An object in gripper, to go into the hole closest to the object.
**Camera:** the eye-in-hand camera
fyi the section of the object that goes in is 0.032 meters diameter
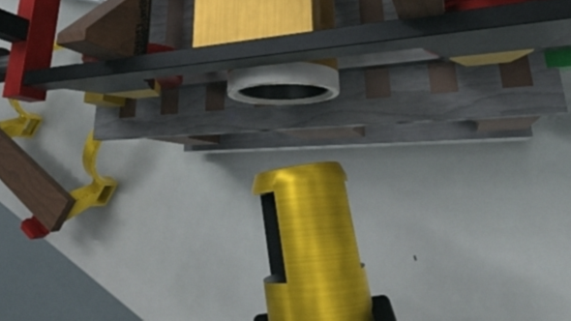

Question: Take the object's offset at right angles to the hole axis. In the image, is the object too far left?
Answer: No
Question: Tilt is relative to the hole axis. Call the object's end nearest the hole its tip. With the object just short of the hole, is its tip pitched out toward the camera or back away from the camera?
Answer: Back away from the camera
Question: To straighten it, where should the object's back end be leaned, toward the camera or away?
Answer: It should be leaned away from the camera.
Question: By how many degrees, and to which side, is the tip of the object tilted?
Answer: 8° to the left
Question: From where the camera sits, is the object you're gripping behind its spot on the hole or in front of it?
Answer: In front
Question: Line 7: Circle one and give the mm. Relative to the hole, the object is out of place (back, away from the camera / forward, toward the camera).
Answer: Forward, toward the camera, 5.4 mm
